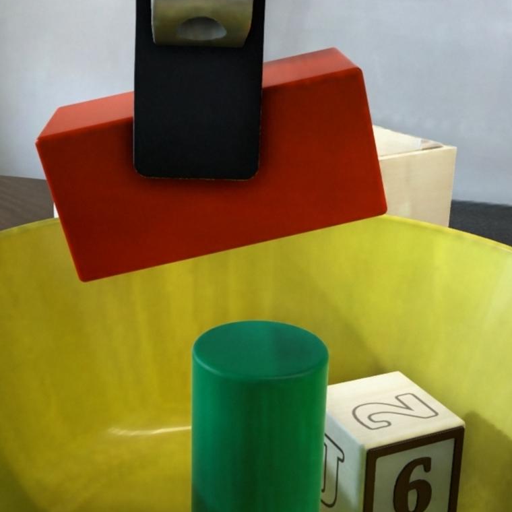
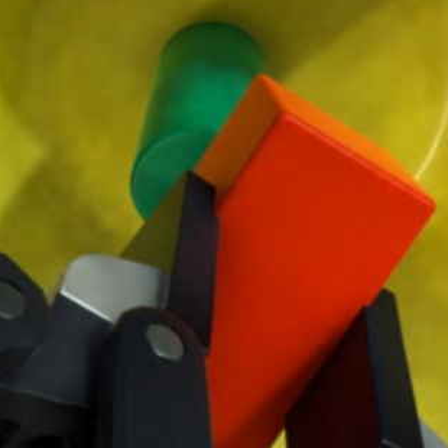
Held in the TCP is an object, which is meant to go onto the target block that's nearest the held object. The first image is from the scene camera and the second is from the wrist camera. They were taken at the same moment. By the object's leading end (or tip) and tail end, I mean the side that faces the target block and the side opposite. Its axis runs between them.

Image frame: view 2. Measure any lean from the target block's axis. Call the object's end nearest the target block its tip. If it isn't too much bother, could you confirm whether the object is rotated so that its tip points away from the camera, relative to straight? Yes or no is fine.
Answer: Yes

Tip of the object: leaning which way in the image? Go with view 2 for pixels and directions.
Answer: Left

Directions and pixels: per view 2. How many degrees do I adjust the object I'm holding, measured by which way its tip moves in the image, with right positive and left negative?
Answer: 7°

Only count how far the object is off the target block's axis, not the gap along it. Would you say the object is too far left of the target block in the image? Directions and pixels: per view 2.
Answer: No

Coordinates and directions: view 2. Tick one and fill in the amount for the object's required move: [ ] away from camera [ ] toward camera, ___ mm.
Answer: Away from camera, 3.2 mm

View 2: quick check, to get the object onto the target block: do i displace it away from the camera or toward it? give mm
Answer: away from the camera, 3.2 mm

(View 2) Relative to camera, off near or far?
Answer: Near
